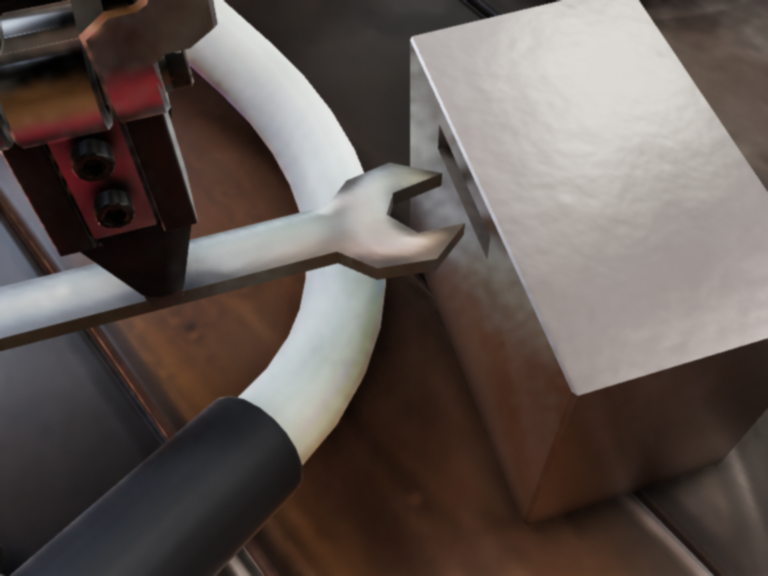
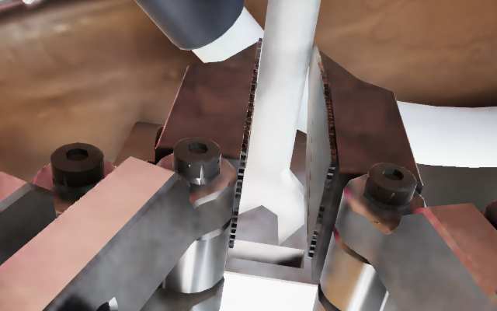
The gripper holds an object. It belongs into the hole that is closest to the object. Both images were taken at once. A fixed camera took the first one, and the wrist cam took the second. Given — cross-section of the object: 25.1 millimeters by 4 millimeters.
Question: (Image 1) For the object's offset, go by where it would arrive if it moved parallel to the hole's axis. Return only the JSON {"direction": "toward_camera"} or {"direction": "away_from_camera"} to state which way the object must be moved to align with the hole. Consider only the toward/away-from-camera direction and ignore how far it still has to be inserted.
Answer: {"direction": "toward_camera"}

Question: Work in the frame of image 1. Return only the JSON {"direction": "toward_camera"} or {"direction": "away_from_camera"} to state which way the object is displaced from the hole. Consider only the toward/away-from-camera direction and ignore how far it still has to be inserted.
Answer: {"direction": "away_from_camera"}

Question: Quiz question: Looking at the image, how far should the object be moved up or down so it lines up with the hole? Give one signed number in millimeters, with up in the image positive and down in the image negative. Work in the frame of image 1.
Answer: +2.3 mm

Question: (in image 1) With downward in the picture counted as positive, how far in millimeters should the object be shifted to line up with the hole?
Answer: -2.3 mm

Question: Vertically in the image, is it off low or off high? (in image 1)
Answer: Low
